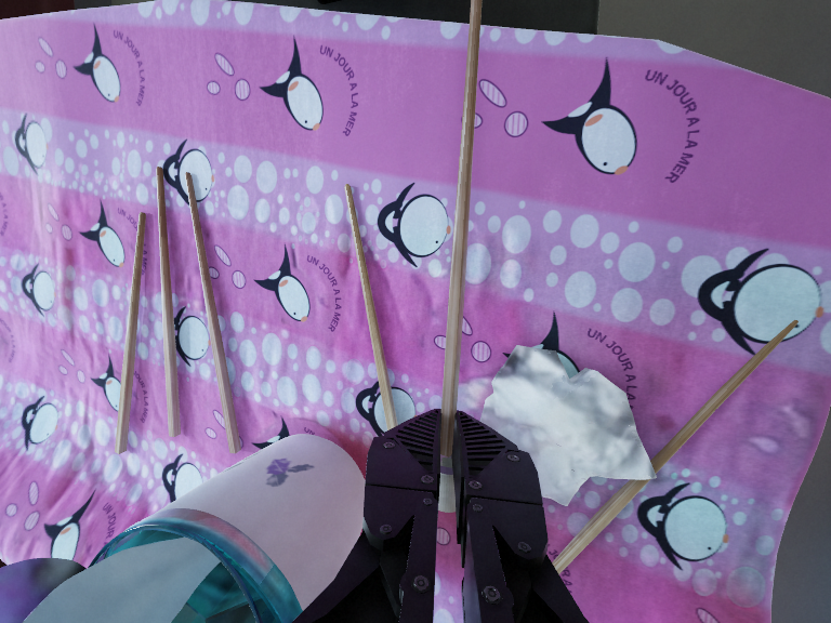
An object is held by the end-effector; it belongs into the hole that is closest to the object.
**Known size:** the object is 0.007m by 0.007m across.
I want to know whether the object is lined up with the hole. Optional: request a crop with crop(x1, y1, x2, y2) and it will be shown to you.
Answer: crop(400, 390, 510, 500)
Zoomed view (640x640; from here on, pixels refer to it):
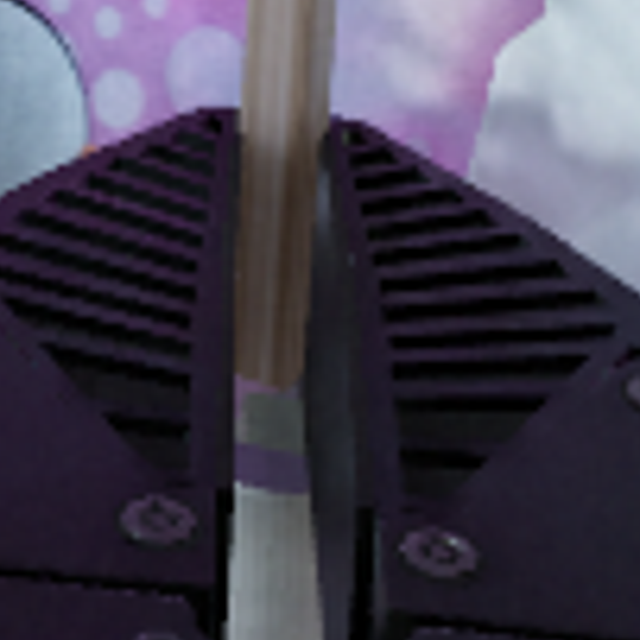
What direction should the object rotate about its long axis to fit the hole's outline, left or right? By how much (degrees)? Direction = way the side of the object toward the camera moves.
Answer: Hard to tell from this view: somewhere between 8.0° left and 26.0° right. A closer look or another angle would help.
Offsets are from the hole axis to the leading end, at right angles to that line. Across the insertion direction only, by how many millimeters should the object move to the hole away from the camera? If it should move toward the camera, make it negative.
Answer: -1.7 mm
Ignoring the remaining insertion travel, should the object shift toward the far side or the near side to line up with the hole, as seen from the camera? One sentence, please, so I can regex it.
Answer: It should shift toward the near side.
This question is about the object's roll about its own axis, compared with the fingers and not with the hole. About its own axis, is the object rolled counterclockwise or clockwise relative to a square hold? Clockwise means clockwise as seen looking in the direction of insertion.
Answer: Clockwise
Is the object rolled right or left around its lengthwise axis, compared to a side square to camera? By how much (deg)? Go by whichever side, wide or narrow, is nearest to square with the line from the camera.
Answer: Hard to tell from this view: somewhere between 37.0° left and 4.0° left. I'd look again from closer, or from another side.
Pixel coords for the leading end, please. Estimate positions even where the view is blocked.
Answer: (266,381)
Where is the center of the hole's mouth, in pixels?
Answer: (280,422)
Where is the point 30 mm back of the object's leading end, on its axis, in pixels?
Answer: (286,90)
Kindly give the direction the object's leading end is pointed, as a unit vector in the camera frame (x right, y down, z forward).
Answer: [-0.05, 0.99, 0.15]
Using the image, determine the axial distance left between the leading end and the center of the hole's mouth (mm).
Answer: 2.9 mm
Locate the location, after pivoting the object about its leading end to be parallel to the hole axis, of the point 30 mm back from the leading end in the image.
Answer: (281,87)
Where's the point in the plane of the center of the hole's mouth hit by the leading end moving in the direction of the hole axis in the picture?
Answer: (265,410)
